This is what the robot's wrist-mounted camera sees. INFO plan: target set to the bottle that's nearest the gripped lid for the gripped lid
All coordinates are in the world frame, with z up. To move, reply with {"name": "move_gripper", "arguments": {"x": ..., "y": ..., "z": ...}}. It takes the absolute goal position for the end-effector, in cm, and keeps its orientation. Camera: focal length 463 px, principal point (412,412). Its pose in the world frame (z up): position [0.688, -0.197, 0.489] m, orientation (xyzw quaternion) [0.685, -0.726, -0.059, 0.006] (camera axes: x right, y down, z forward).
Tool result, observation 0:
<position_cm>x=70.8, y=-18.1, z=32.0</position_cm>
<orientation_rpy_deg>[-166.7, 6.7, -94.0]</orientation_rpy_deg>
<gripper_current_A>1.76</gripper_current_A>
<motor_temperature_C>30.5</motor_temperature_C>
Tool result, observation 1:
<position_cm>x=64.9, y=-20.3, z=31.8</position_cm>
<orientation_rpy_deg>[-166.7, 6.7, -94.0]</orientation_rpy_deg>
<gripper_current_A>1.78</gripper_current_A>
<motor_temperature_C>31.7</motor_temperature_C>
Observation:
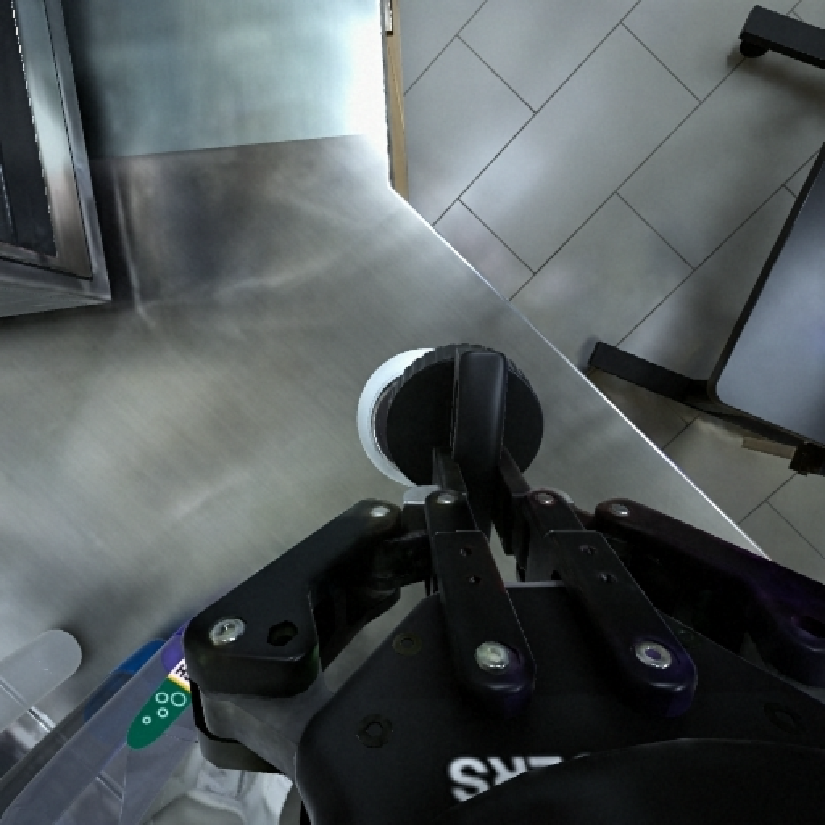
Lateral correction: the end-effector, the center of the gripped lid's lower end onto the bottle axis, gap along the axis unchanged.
{"name": "move_gripper", "arguments": {"x": 63.9, "y": -18.3, "z": 31.8}}
